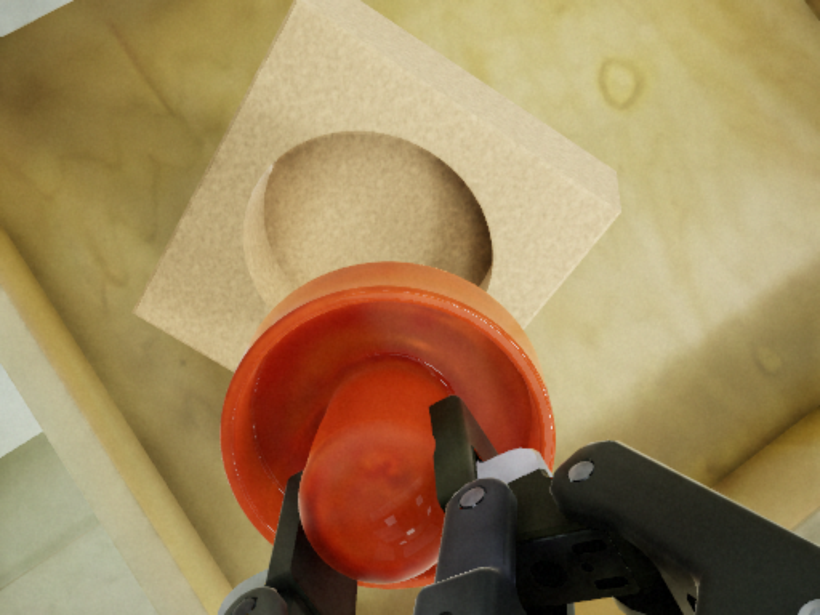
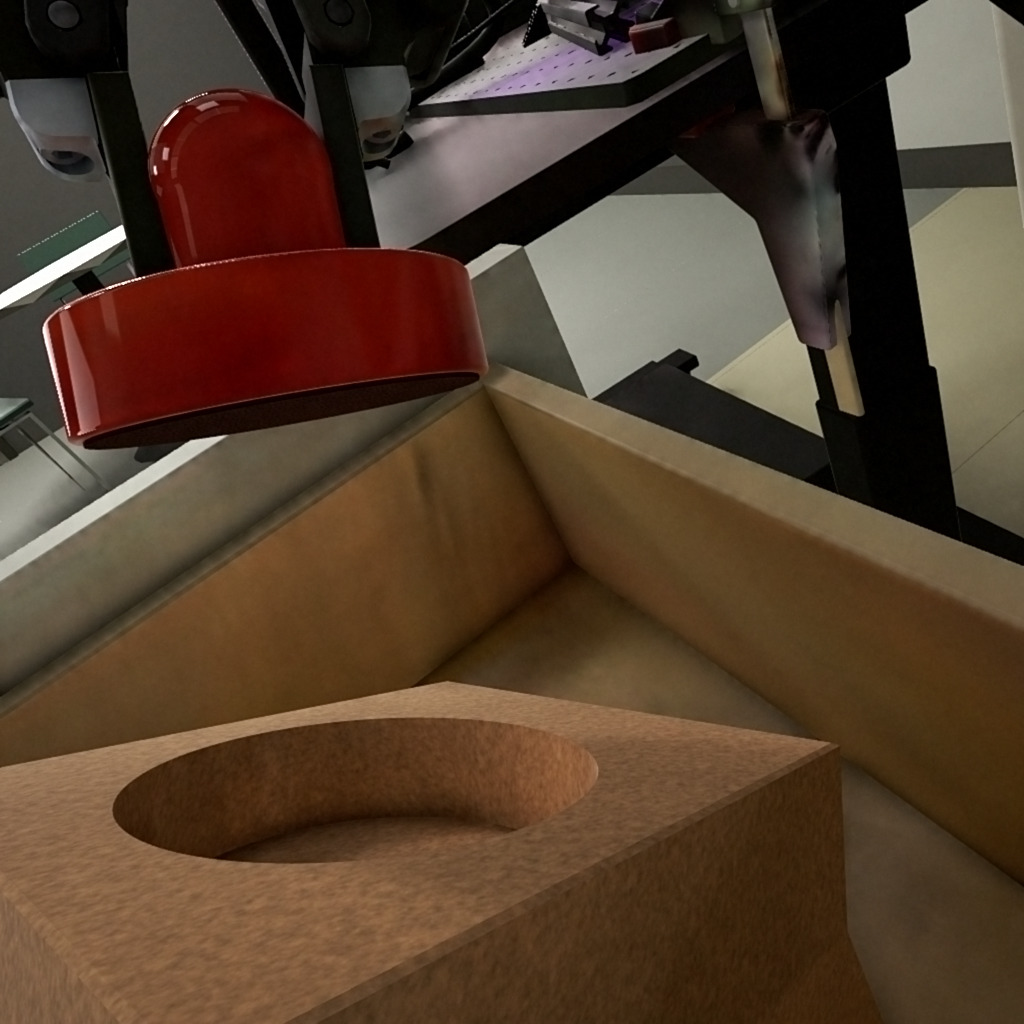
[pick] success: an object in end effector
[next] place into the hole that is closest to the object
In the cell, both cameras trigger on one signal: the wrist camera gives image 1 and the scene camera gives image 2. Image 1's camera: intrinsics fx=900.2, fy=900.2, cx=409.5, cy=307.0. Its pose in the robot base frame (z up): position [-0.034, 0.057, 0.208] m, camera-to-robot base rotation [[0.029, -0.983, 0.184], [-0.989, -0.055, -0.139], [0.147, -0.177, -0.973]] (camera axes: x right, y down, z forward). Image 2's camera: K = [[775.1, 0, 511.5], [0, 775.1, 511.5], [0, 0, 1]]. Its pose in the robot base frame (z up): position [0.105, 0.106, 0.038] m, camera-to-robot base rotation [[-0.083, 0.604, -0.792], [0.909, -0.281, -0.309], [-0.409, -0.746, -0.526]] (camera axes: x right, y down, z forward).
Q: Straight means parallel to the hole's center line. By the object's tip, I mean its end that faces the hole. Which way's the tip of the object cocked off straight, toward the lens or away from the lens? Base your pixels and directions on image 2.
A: Away
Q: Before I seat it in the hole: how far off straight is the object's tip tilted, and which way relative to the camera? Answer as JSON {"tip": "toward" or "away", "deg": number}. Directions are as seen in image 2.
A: {"tip": "away", "deg": 6.3}
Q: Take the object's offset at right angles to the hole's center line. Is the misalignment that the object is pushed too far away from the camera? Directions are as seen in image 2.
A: Yes
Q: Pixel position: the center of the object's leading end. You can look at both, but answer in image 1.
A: [391, 409]
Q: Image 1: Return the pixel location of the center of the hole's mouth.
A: [365, 254]
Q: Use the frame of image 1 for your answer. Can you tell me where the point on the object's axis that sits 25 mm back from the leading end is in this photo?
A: [385, 458]
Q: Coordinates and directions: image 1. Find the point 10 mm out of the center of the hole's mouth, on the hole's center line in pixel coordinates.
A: [359, 268]
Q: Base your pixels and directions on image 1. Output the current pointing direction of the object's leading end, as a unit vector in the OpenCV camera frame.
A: [0.02, -0.32, 0.95]
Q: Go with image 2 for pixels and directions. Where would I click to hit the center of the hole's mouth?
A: [368, 769]
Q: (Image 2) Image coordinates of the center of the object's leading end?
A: [294, 414]
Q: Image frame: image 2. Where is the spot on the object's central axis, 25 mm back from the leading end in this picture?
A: [264, 279]
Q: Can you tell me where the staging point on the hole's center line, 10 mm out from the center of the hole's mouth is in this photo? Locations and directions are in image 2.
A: [367, 708]
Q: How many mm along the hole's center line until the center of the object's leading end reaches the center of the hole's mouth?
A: 62 mm
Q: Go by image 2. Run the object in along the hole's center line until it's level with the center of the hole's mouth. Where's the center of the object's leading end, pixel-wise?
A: [298, 748]
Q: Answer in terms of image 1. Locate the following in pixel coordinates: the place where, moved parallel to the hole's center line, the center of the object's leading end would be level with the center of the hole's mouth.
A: [426, 290]
